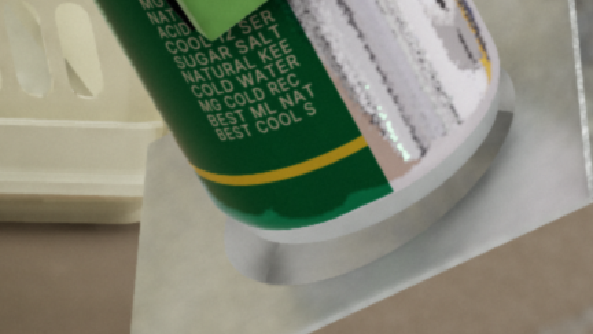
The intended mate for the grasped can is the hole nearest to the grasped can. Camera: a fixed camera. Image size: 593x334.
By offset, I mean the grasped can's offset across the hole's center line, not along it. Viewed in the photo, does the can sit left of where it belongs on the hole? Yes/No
No

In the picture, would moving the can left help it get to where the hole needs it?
Yes

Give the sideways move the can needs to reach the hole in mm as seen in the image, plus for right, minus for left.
-1.6 mm

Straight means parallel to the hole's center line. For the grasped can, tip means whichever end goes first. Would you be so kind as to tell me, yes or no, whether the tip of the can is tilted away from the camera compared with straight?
No

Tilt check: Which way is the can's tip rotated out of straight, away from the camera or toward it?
The tip is rotated 2° toward the camera.

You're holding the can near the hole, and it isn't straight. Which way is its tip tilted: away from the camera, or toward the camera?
toward

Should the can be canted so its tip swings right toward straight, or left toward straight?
Right

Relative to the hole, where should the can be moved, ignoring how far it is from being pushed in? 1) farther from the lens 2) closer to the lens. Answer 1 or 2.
1

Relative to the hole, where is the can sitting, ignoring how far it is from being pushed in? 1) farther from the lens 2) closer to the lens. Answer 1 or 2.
2
